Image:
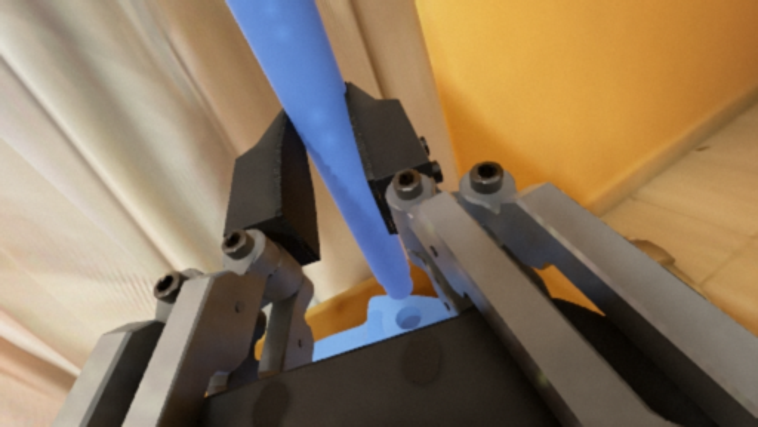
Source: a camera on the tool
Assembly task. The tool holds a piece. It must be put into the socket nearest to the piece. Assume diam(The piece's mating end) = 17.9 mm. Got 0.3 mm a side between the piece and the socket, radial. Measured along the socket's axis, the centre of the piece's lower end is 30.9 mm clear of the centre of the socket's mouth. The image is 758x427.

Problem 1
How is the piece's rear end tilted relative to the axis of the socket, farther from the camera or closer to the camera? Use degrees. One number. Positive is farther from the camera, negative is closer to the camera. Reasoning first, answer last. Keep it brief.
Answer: If it were straight, the piece would be seen about 42° from end-on
It's seen about 29° from end-on
Its rear end leans 42 - 29 = 13° closer to the camera, so its lower end points farther from the camera
Final answer: -13

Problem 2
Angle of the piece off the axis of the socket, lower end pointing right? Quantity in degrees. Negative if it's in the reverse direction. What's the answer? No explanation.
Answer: 0

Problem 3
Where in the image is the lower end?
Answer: [399, 287]

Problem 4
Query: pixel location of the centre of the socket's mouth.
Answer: [408, 317]

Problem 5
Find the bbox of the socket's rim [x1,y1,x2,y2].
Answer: [395, 305, 421, 329]

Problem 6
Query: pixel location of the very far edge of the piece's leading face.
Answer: [394, 276]

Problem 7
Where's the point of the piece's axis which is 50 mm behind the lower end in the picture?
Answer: [380, 243]

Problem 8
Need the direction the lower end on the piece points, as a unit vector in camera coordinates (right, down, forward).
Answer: [0.26, 0.64, 0.72]

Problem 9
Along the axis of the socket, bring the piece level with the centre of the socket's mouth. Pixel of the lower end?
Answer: [412, 314]

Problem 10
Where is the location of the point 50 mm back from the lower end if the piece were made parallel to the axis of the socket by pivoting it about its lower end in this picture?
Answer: [374, 231]
